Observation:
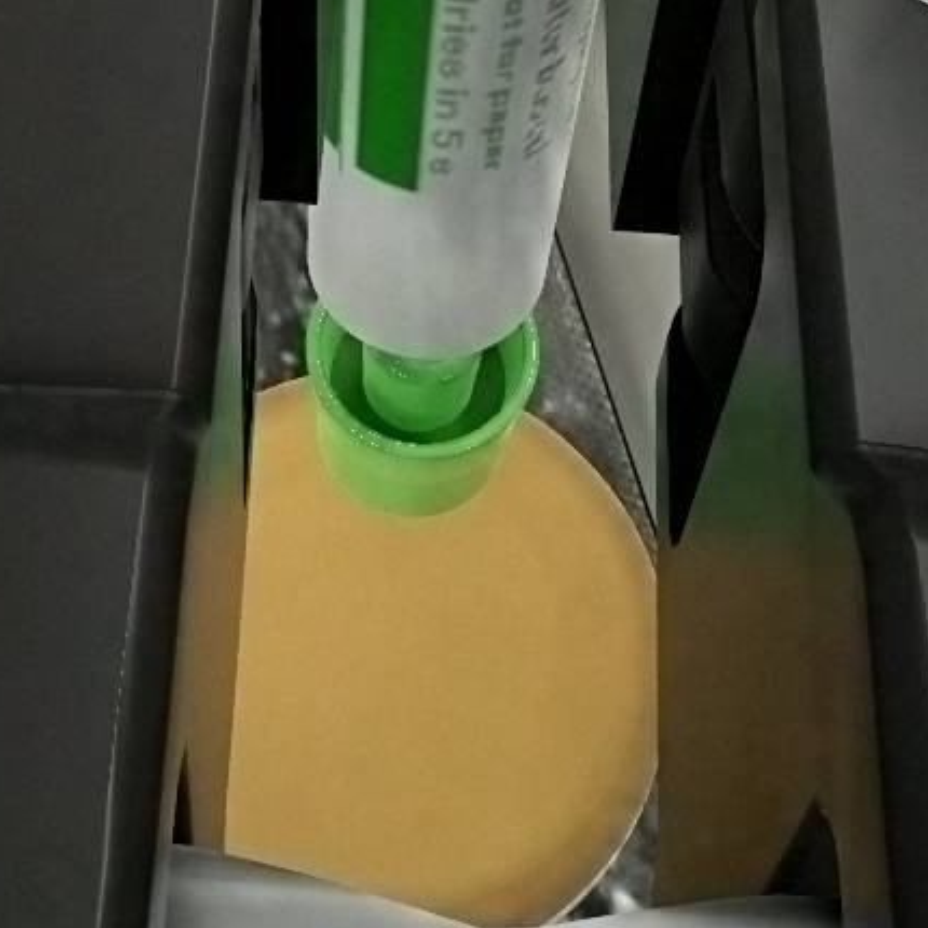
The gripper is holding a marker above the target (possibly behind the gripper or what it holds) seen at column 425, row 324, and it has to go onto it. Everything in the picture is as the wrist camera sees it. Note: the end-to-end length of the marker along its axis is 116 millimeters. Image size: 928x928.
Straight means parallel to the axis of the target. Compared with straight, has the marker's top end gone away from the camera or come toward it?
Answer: Away
